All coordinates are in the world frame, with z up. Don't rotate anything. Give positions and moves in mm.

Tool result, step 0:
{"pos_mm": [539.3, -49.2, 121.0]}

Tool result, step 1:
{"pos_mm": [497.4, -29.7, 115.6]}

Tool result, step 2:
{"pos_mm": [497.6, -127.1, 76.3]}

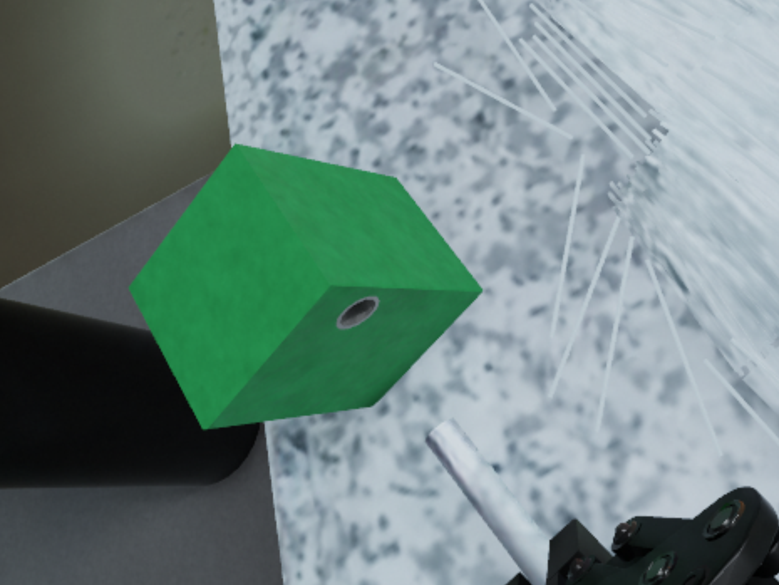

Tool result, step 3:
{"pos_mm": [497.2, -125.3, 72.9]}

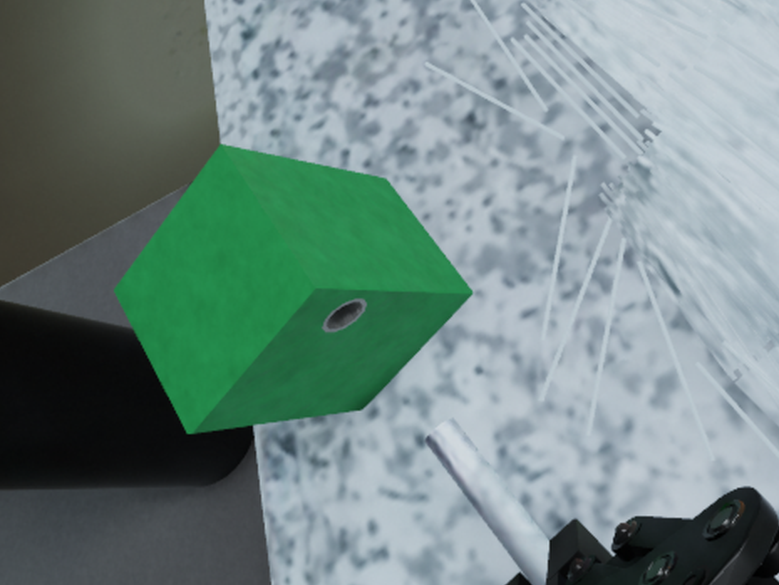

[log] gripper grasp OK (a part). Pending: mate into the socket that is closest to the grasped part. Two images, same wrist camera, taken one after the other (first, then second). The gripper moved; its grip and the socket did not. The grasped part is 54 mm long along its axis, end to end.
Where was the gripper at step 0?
[539.3, -49.2, 121.0]
